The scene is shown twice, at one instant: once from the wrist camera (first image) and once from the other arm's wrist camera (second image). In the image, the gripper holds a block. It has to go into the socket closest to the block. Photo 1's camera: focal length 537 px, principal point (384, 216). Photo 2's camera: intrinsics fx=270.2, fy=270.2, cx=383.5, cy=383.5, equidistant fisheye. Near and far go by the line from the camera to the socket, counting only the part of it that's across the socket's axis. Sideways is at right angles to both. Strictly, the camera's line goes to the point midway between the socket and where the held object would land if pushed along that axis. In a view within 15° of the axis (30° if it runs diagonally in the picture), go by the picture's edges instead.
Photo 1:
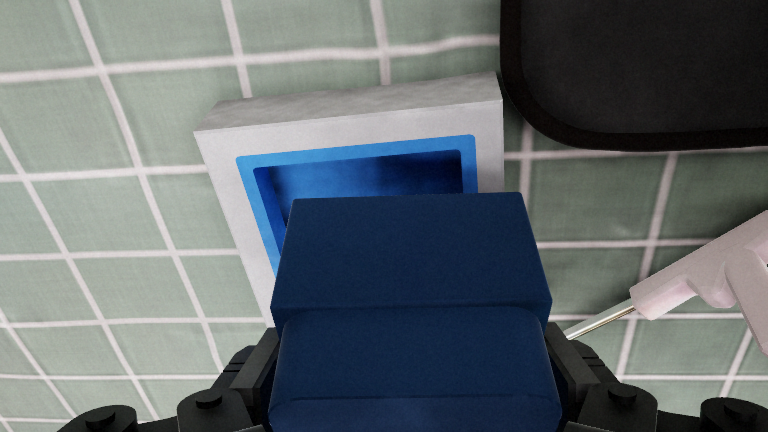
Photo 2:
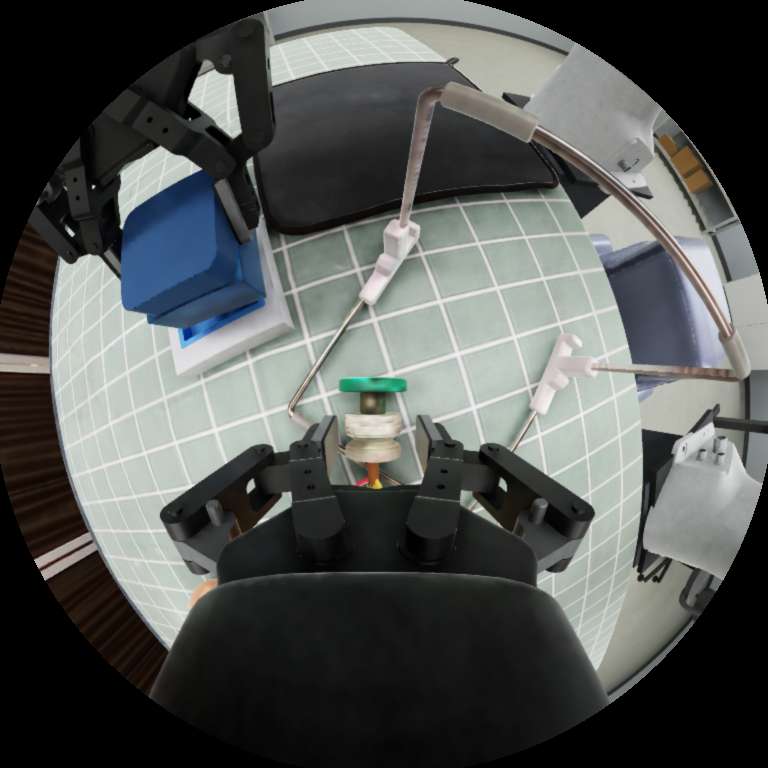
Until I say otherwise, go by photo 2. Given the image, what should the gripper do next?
Tilt the block's rear end 7° to the far side, pivoting on its leading end. Turn it 6° counterclockwise, as seen from its rear end. Shift the block 9.4 mm toward the bottom of the picture and 9.5 mm to the far side. Then slide it straight in.
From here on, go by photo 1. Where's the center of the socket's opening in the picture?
(369, 242)
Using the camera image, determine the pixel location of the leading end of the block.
(408, 272)
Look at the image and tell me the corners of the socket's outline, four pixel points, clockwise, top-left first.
(251, 167), (460, 148), (471, 306), (299, 315)
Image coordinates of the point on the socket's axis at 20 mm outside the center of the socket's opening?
(363, 282)
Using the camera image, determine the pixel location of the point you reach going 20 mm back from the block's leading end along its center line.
(409, 324)
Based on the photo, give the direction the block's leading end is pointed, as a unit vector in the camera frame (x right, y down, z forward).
[0.01, -0.66, 0.75]
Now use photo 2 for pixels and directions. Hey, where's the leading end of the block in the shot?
(215, 268)
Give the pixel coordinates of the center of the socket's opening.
(210, 282)
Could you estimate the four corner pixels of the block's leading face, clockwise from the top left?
(176, 247), (254, 212), (267, 297), (183, 329)
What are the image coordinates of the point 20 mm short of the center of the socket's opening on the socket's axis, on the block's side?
(194, 272)
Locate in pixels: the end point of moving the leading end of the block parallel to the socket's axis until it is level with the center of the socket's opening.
(226, 276)
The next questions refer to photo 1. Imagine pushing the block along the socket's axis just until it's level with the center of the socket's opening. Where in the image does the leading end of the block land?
(409, 244)
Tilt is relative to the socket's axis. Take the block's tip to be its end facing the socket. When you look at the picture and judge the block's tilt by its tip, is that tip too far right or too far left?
The tip is too far left.
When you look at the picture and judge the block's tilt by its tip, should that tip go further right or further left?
The tip should go further right.
